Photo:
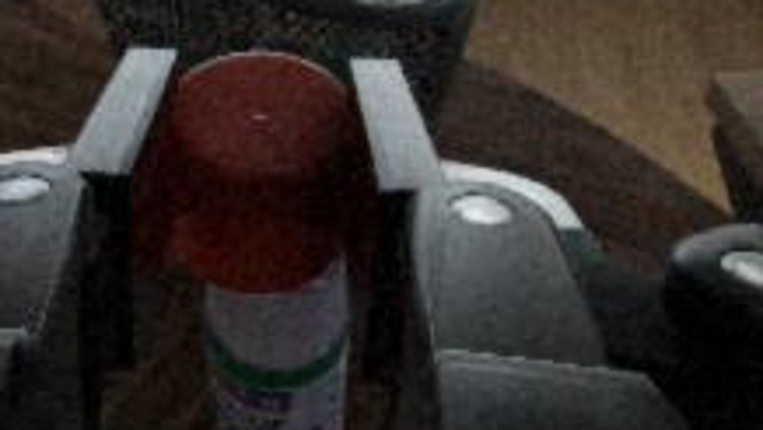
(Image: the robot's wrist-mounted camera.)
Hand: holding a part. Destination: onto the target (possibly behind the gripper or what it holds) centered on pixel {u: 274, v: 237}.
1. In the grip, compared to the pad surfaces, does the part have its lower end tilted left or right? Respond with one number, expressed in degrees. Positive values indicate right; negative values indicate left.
-1

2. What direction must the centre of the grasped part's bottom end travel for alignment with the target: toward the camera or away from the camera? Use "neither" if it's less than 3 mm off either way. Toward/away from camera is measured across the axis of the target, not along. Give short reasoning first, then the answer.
Lower end at (256, 217), target at (274, 237)
Gap along the axis ≈ 12.2 mm
Pushed straight on, it lands at (259, 266)
Its miss has a component of 28.4 px toward the camera
Scale that way ≈ 5.28 px/mm
Offset = 28.4 / 5.28 = 5.4 mm
Answer: Away
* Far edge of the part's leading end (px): (254, 150)
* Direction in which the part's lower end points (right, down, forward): [-0.02, 0.76, 0.65]
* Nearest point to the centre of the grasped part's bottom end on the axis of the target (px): (272, 187)
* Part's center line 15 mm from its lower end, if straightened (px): (253, 146)
